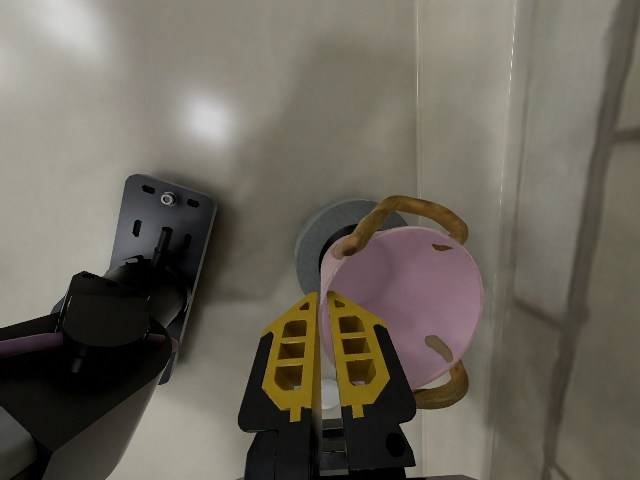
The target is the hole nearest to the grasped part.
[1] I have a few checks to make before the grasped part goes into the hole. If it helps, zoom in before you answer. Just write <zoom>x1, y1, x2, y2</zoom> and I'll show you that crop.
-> <zoom>230, 200, 460, 430</zoom>
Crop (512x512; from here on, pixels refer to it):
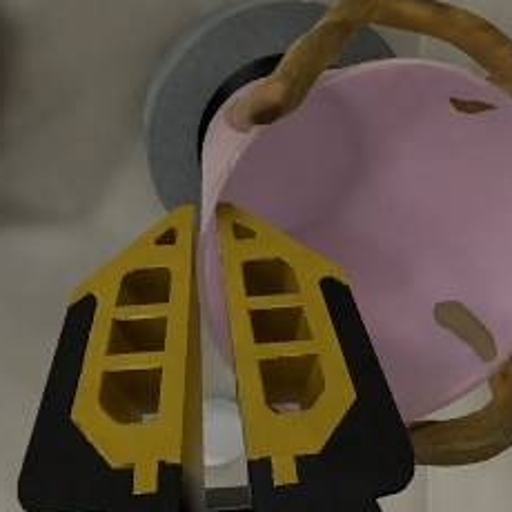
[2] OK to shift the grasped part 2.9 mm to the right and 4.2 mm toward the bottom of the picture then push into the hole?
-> Not yet. That move goes the wrong way. Tilt the grasped part's rear end 5° toward the bottom of the picture, pivoting on its leading end. Move the grasped part 2.9 mm to the right and 4.2 mm toward the top of the picture. Then push it straight in.
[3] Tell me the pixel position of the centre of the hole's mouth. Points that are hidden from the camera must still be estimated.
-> (285, 140)
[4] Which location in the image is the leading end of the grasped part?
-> (282, 155)
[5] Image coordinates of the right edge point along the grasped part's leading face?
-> (359, 150)
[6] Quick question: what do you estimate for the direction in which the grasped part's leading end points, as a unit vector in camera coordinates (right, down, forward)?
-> [-0.15, -0.16, 0.98]
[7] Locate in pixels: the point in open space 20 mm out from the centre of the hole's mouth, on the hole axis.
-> (300, 157)
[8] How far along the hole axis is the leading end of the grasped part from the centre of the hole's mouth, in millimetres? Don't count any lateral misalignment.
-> 5.8 mm
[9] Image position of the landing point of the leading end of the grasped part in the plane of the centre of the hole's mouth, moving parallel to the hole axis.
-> (278, 150)
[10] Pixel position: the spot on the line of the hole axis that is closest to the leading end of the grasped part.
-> (289, 145)
